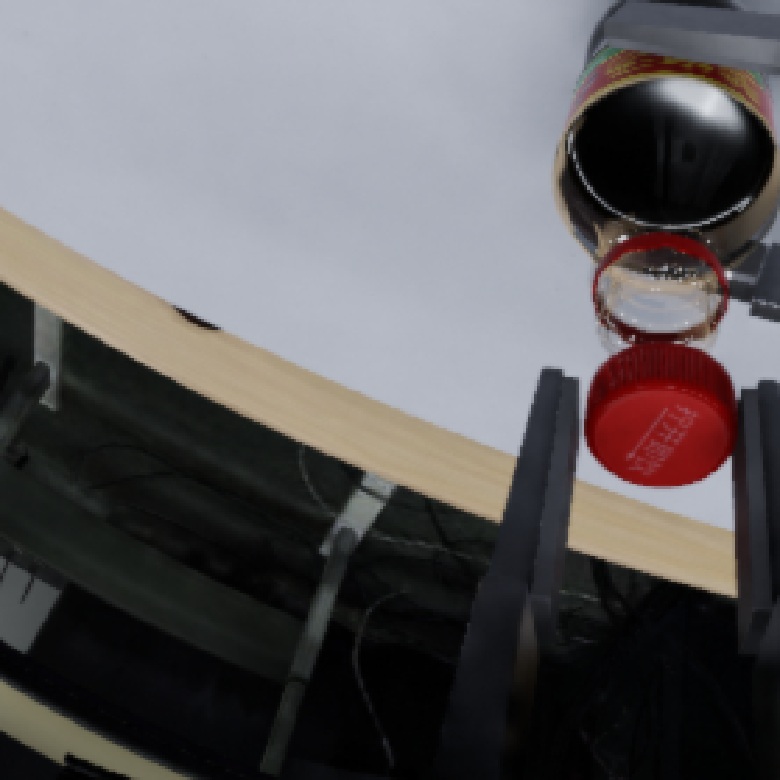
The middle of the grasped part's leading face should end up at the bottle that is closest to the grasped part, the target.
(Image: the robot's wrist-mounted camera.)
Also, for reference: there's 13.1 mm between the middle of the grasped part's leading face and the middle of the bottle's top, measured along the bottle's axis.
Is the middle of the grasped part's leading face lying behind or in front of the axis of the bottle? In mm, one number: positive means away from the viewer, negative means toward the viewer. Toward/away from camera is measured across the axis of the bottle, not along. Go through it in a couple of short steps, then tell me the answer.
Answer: Leading end at (662, 398), bottle at (657, 334)
Gap along the axis ≈ 13.1 mm
Pushed straight on, it lands at (664, 354)
Its miss has a component of 19.4 px away from the viewer
Scale that way ≈ 3.42 px/mm
Offset = 19.4 / 3.42 = 5.7 mm
So: +5.7
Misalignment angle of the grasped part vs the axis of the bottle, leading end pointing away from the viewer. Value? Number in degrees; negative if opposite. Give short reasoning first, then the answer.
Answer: If it were straight, the grasped part would be seen about 47° from end-on
It's seen about 41° from end-on
Its tail end leans 47 - 41 = 6° toward the viewer, so its leading end points away from the viewer
So: +6
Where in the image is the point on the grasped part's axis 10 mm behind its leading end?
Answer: (661, 431)
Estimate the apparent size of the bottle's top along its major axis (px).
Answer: 120
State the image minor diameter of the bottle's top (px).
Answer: 87
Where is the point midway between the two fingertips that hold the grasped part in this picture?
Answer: (658, 410)
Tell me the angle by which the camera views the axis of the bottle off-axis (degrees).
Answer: 43
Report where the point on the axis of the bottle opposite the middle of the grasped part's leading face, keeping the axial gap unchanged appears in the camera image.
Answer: (654, 378)
